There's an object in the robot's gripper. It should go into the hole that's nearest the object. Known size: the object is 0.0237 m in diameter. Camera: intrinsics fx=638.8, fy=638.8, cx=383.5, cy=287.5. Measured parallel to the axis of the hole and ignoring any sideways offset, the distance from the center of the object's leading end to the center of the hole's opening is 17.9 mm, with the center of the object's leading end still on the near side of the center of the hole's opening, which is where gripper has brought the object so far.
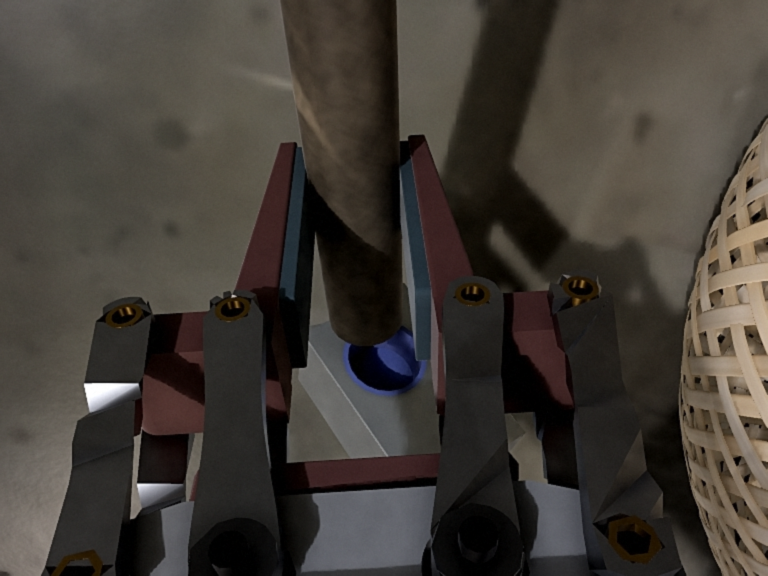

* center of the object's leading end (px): (366, 318)
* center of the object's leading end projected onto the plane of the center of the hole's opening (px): (360, 345)
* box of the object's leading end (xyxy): [331, 290, 402, 348]
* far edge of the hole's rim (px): (392, 326)
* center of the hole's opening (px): (385, 357)

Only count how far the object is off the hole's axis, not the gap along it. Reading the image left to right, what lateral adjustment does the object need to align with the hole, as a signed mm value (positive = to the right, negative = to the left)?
+9.3 mm

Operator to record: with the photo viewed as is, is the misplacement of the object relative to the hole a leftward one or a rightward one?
Leftward

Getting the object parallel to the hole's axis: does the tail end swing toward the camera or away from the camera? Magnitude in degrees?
toward, 1°
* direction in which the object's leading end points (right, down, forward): [0.03, 0.62, 0.79]

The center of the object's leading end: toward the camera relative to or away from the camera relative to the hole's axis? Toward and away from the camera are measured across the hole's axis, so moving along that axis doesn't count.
away

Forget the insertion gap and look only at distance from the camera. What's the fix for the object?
Move it toward the camera.
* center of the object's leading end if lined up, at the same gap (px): (393, 330)
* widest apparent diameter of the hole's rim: 74 px
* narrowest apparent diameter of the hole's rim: 64 px

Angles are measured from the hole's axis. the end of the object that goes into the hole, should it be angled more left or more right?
left

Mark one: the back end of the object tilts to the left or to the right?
left
